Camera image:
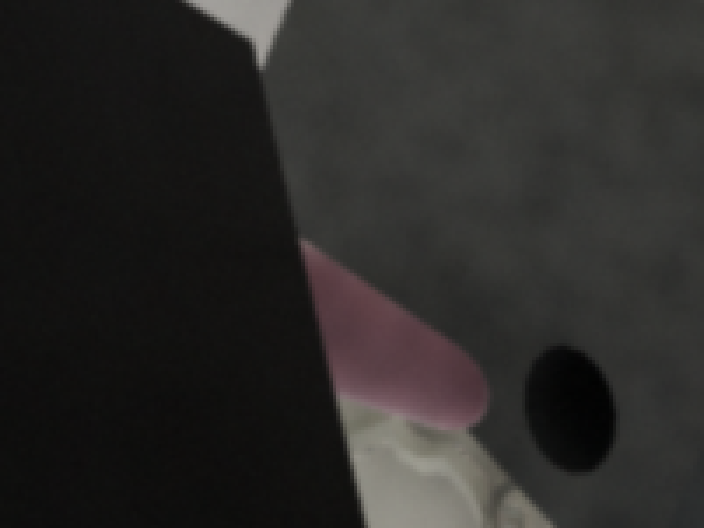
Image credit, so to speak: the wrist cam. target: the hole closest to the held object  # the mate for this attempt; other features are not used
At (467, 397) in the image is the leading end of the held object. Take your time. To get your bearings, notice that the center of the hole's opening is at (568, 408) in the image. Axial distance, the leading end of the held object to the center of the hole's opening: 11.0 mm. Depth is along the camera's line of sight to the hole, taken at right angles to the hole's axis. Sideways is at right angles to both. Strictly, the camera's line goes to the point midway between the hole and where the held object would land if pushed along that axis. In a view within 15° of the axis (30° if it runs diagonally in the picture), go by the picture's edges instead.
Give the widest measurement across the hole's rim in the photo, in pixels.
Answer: 131 px

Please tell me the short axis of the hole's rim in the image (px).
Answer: 88 px

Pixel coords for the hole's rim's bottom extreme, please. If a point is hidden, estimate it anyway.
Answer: (575, 474)

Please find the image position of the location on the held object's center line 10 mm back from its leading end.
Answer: (395, 361)

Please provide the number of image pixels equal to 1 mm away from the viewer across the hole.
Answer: 10.4

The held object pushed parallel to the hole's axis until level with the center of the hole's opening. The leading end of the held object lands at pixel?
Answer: (571, 404)

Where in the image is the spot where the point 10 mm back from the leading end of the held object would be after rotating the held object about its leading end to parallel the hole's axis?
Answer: (364, 390)

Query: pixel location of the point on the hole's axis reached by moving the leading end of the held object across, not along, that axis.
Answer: (464, 402)

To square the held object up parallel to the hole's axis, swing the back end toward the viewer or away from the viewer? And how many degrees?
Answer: away, 15.5°

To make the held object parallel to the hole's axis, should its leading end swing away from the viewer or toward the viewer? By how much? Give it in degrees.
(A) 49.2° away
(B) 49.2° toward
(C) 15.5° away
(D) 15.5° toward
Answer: D

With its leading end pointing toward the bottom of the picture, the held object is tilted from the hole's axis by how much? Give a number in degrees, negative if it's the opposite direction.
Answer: 11.2

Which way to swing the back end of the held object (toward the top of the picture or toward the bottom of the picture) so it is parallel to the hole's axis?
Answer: down
